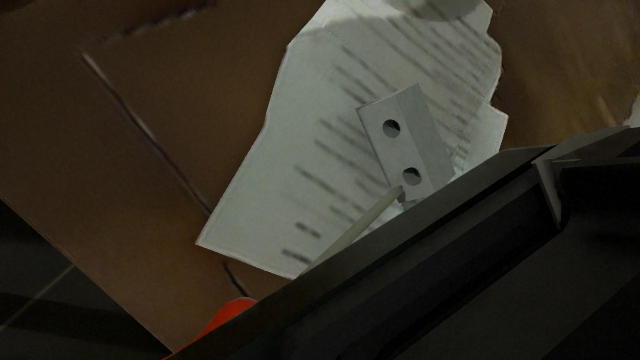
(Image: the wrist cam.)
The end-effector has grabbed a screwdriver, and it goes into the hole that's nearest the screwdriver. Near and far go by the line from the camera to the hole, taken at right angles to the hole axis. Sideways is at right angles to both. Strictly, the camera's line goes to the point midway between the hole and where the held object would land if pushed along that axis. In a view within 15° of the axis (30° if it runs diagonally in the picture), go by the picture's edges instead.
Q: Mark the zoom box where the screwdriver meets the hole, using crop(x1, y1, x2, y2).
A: crop(350, 120, 450, 220)
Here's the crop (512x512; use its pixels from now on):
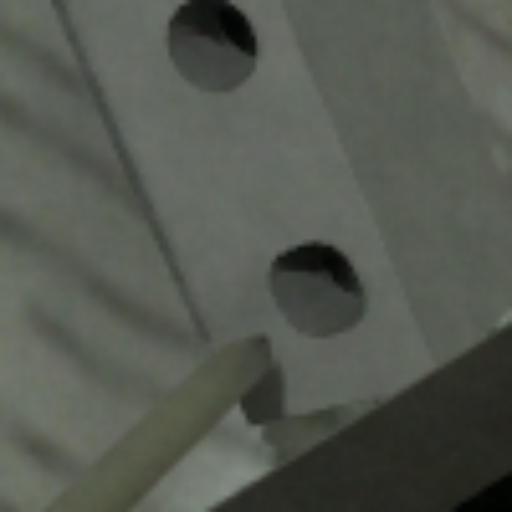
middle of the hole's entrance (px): (316,290)
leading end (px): (265,338)
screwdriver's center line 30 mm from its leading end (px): (143,456)
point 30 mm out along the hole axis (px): (193,402)
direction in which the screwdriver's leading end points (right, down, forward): [0.54, -0.38, 0.75]
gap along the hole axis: 7.2 mm
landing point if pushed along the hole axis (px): (293,313)
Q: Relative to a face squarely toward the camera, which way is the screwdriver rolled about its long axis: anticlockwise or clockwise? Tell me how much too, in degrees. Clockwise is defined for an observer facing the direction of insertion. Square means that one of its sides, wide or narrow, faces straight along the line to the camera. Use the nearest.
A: Hard to tell from this view: somewhere between 40 deg clockwise and 10 deg clockwise. A closer look or another angle would help.
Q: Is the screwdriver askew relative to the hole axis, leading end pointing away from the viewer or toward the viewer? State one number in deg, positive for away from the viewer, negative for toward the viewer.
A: 1
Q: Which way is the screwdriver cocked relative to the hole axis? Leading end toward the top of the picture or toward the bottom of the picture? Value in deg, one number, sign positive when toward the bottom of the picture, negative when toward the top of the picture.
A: -1
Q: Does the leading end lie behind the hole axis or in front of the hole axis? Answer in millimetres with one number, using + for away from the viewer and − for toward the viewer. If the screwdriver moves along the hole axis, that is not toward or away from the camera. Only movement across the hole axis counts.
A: 4.3
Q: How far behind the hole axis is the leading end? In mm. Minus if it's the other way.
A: 4.3
